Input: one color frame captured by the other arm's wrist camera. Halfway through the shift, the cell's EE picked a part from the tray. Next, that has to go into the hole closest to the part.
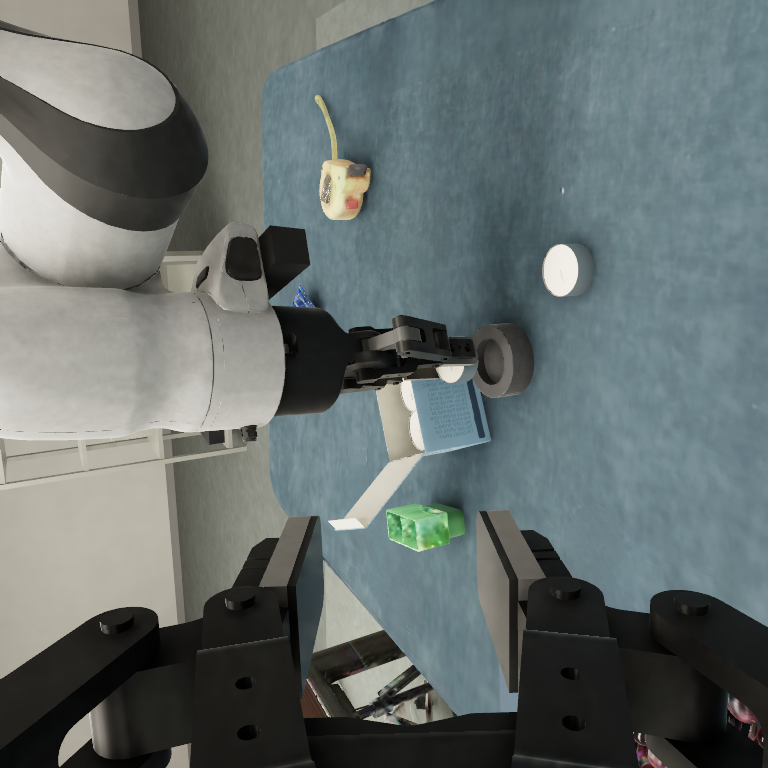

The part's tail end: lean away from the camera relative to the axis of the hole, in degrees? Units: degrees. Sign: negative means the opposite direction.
-8
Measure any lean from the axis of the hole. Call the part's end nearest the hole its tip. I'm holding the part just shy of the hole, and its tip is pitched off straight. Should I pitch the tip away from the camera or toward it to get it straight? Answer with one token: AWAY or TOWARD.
TOWARD
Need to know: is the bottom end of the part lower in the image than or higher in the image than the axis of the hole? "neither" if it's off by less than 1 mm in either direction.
higher
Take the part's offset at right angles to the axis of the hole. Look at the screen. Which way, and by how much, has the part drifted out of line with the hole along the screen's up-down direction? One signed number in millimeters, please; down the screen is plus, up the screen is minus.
-4.7 mm
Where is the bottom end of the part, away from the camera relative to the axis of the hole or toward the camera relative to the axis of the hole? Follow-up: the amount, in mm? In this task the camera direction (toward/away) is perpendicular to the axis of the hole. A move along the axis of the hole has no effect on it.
toward, 1.7 mm
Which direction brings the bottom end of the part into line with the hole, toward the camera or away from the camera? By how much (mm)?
away, 1.7 mm
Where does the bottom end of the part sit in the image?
[462, 359]
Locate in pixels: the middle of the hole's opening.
[489, 361]
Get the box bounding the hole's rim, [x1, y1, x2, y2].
[475, 338, 504, 384]
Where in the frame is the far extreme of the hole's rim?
[475, 363]
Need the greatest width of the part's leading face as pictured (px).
46 px
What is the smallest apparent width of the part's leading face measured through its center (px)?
31 px
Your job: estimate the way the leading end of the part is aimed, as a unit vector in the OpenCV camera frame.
[0.81, -0.07, 0.58]
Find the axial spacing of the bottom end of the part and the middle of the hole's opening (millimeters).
27.7 mm
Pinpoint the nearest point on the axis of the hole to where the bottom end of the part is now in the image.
[462, 364]
